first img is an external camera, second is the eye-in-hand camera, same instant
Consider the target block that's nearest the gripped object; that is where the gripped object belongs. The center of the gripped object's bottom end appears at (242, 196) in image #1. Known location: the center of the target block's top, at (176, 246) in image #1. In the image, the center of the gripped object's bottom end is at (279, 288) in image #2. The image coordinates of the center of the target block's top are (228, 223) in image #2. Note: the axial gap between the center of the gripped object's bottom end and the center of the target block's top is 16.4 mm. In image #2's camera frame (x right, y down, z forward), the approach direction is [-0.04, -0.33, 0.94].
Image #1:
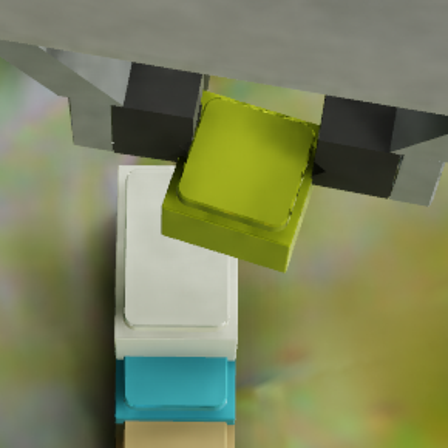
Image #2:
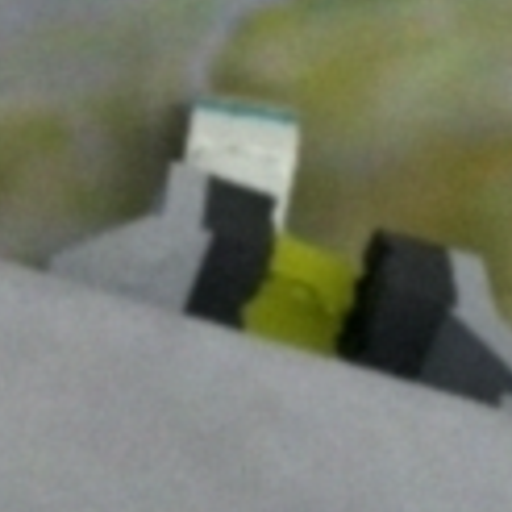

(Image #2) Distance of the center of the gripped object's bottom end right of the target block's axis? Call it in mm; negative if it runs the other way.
+8
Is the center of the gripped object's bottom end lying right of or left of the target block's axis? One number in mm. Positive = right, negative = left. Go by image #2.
+8
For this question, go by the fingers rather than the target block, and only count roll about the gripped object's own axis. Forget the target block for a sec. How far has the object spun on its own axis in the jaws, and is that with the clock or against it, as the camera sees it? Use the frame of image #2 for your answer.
8 degrees with the clock
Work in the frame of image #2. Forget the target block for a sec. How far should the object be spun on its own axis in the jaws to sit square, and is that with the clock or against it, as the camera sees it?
8 degrees against the clock
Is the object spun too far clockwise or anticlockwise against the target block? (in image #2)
clockwise
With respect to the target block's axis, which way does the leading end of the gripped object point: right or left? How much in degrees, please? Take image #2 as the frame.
0°
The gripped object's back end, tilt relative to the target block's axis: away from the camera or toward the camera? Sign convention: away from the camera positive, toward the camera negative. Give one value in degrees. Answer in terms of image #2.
0
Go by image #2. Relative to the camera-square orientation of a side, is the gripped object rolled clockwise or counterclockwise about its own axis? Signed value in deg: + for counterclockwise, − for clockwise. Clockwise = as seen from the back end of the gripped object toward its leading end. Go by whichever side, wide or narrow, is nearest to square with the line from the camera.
-26
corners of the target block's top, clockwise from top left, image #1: (125, 167), (230, 168), (230, 328), (121, 326)
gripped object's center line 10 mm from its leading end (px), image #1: (245, 165)
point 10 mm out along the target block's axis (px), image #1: (177, 220)
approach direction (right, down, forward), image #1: [0.01, 0.30, 0.95]
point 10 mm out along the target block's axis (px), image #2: (224, 260)
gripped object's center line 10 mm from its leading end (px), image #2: (278, 331)
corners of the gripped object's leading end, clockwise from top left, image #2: (254, 220), (357, 266), (303, 354), (202, 310)
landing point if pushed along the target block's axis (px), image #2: (282, 226)
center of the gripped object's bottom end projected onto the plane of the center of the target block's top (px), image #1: (238, 241)
